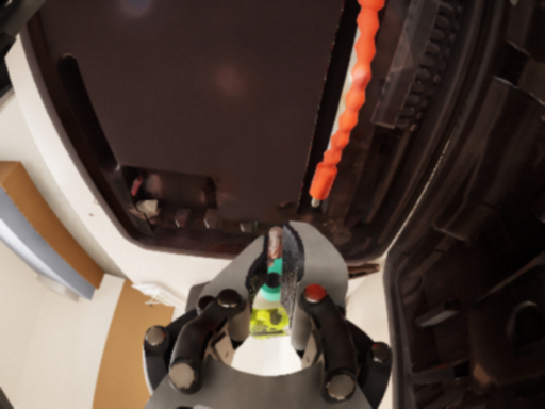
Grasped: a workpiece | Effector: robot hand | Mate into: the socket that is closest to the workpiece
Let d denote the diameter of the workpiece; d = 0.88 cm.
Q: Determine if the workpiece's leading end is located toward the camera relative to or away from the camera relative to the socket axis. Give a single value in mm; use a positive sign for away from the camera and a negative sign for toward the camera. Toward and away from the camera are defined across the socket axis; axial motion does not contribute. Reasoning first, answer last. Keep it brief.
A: Leading end at (276, 253), socket at (273, 279)
Gap along the axis ≈ 33.6 mm
Pushed straight in, it lands at (276, 277)
Its miss has a component of 2.1 px away from the camera
Scale that way ≈ 1.29 px/mm
Offset = 2.1 / 1.29 = 1.6 mm
Answer: 1.6

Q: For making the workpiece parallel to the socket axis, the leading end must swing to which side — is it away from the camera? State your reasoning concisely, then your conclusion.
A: If it were straight, the workpiece would be seen about 30° from end-on
It's seen about 37° from end-on
Its rear end leans 37 - 30 = 7° away from the camera, so its leading end points toward the camera
Answer: Yes
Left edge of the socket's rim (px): (265, 279)
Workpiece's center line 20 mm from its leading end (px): (276, 230)
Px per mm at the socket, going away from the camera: 1.3
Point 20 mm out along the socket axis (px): (272, 267)
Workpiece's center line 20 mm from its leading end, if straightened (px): (276, 234)
